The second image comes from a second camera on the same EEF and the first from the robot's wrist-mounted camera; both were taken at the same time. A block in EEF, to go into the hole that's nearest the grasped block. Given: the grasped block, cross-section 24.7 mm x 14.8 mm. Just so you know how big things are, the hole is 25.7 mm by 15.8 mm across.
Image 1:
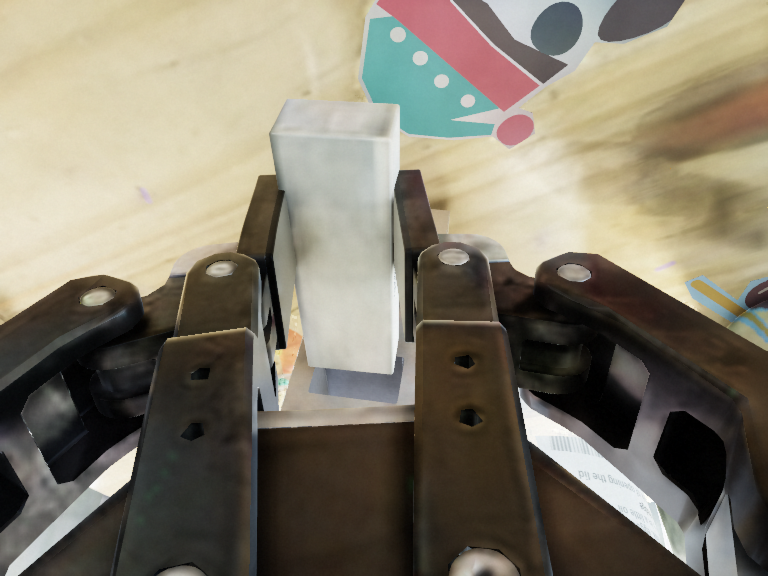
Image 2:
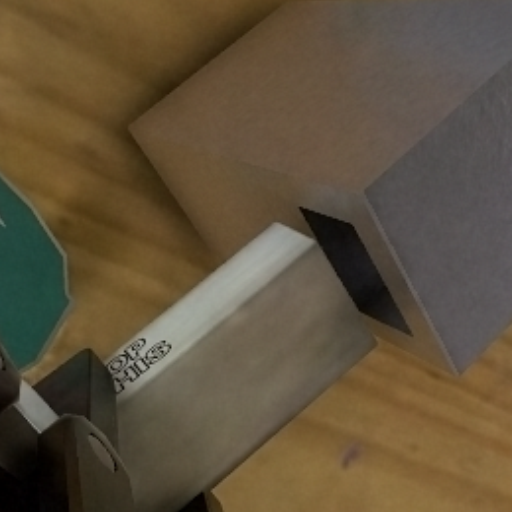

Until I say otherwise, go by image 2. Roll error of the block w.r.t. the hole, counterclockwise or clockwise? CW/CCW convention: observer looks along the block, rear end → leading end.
counterclockwise
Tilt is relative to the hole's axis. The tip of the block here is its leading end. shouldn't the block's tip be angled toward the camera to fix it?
no
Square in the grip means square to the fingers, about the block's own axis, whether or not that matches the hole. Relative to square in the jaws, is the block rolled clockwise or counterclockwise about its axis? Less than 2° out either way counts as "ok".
clockwise
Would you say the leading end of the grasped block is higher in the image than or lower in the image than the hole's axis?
higher
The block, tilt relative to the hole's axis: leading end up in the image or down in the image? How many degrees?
down, 2°
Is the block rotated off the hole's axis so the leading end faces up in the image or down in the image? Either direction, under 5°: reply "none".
none
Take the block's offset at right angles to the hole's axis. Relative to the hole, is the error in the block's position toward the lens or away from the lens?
Away from the lens
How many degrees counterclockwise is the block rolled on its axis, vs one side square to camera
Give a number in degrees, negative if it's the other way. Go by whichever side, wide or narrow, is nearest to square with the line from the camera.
-33
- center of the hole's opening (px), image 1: [357, 374]
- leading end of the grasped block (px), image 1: [354, 351]
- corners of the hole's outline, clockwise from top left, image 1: [320, 347], [404, 357], [397, 404], [307, 392]
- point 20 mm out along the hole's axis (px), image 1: [353, 333]
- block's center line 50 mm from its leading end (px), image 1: [343, 215]
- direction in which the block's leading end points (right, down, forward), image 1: [0.01, 0.71, 0.71]
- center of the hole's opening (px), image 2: [356, 271]
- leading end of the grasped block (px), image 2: [328, 282]
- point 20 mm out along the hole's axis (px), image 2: [271, 350]
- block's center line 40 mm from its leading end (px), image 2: [149, 432]
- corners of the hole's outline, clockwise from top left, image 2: [297, 205], [352, 223], [414, 338], [359, 311]
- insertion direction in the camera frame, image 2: [0.72, -0.65, 0.24]
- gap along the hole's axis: 3.1 mm
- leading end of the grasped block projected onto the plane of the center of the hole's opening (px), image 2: [340, 271]
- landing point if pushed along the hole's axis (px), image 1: [355, 357]
